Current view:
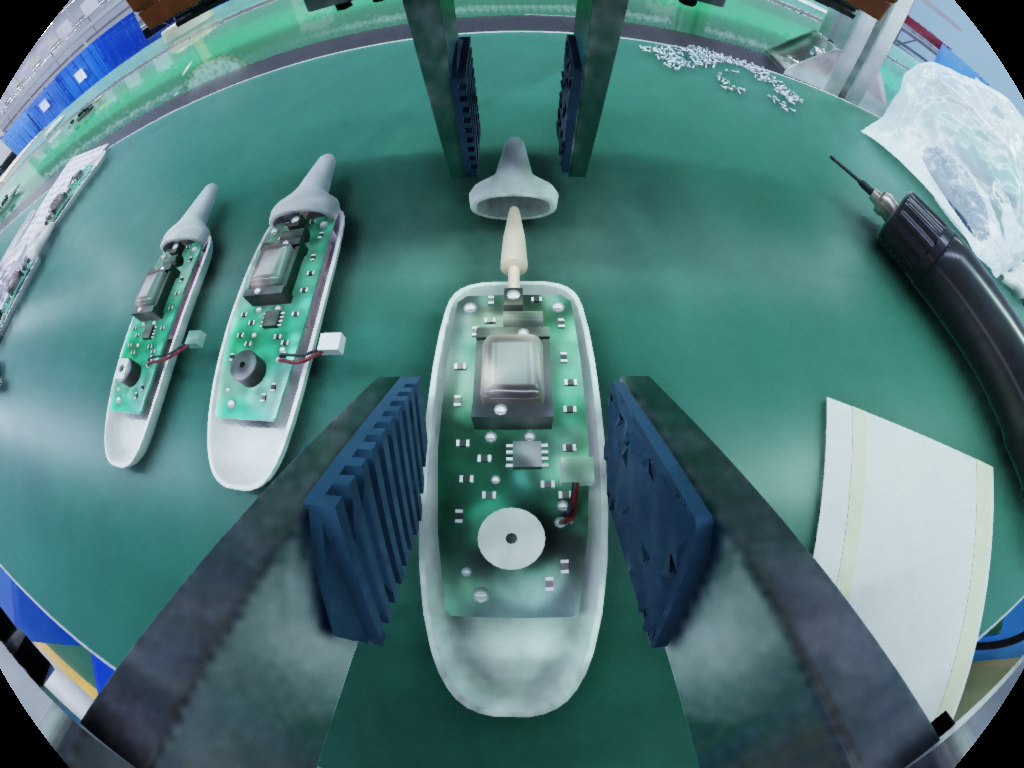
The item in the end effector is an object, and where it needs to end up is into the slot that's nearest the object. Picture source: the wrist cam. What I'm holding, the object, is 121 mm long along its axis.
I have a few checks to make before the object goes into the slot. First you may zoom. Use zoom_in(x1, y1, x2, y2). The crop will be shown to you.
zoom_in(440, 160, 570, 290)
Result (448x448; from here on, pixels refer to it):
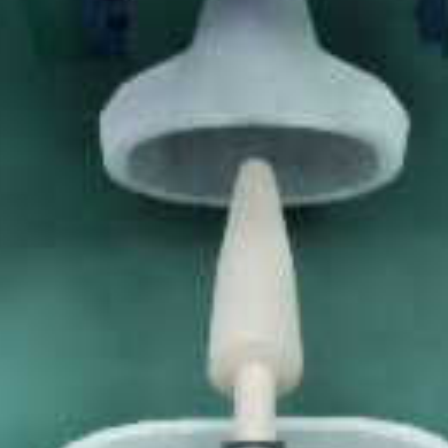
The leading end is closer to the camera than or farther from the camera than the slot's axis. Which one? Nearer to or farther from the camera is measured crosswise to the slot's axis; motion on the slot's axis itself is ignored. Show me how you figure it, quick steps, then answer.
Leading end at [255, 171], slot at [252, 161]
Gap along the axis ≈ 3.5 mm
Pushed straight in, it lands at [256, 143]
Its miss has a component of 18.5 px closer to the camera
Scale that way ≈ 8.11 px/mm
Offset = 18.5 / 8.11 = 2.3 mm
Final answer: Closer
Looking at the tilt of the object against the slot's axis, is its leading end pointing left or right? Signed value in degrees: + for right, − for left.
0
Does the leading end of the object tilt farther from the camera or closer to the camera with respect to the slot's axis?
Farther
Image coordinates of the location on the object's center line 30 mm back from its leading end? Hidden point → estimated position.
[254, 427]
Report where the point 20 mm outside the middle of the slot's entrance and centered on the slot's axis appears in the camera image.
[249, 338]
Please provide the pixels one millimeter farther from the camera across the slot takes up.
8.0
